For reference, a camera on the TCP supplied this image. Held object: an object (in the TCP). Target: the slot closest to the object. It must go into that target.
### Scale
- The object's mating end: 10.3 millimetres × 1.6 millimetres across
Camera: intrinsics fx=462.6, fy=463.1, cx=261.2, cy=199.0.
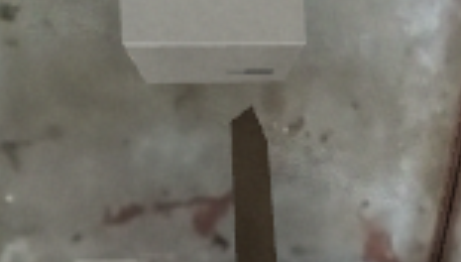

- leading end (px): [248, 105]
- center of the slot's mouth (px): [248, 72]
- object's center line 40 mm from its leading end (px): [256, 251]
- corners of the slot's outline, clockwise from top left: [225, 70], [273, 69], [271, 73], [224, 74]
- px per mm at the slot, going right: 3.8
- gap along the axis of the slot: 8.2 mm
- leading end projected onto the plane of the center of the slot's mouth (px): [247, 75]
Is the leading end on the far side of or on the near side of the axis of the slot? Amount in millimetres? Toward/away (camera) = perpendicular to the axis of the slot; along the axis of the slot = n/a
Can't tell exactly from this view: somewhere between 3.0 mm to the near side and 9.0 mm to the far side. A closer look or another angle would help.
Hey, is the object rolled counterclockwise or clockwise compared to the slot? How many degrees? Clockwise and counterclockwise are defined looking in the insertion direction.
Hard to tell from this view: somewhere between 31 deg clockwise and 7 deg counterclockwise. A closer look or another angle would help.
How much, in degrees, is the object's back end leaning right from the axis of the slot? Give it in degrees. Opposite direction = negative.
1
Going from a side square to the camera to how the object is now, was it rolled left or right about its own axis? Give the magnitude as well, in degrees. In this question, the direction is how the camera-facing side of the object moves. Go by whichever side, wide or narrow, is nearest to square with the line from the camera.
Can't tell exactly from this view: somewhere between 10 deg right and 47 deg right. A closer look or another angle would help.
